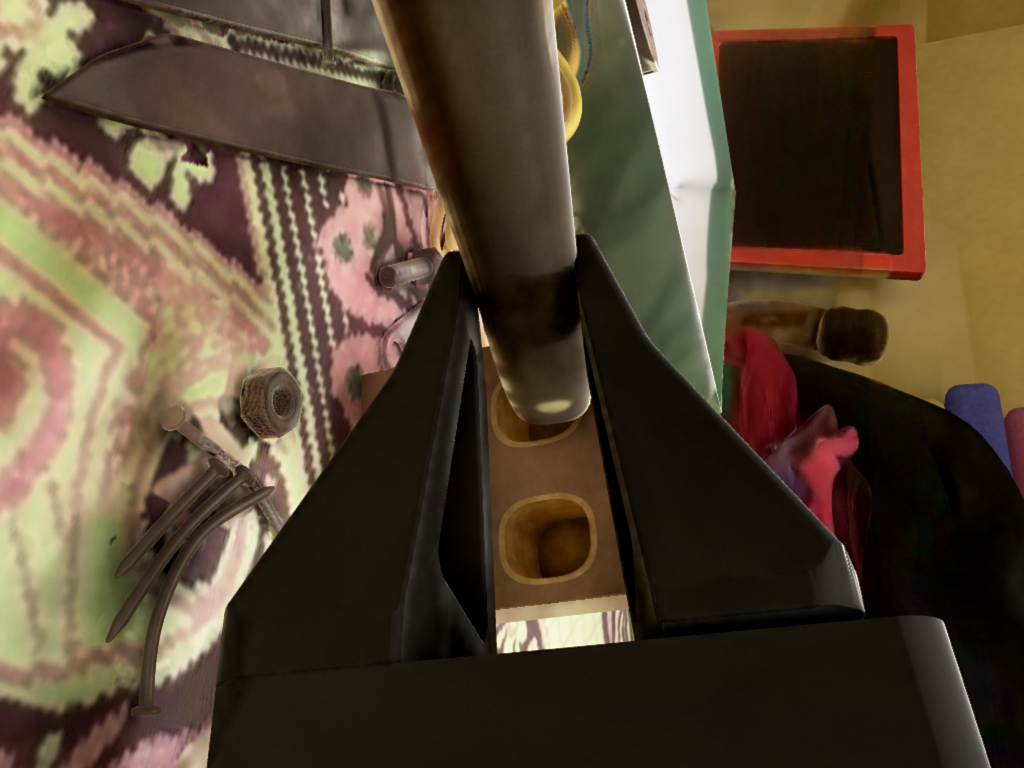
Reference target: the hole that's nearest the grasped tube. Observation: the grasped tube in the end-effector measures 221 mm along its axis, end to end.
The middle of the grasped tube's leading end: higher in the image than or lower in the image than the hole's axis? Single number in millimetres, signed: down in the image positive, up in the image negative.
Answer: -1.2
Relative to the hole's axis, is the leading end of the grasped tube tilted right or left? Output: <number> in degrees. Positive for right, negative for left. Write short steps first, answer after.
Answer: Leading end at (551, 394)
50 mm back along its center line: (530, 299)
If it were straight, that would be at (459, 309)
The difference has a component of 68.1 px right
At about 5.18 px/mm, that's 68.1 / 5.18 = 13.1 mm
Its rear end leans asin(13.1 / 50) = 15° that way, so its leading end points left
=> -15
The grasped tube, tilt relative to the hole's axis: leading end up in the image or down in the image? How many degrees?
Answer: 0°
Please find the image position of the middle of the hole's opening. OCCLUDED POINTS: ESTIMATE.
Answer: (535, 405)
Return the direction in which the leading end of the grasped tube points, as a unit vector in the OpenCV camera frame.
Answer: [0.12, 0.35, 0.93]
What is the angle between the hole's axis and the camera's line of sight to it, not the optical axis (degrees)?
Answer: 27
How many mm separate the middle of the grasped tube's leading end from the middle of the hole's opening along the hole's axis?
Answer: 2.9 mm
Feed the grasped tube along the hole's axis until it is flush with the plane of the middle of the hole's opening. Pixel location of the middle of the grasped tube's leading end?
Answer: (555, 397)
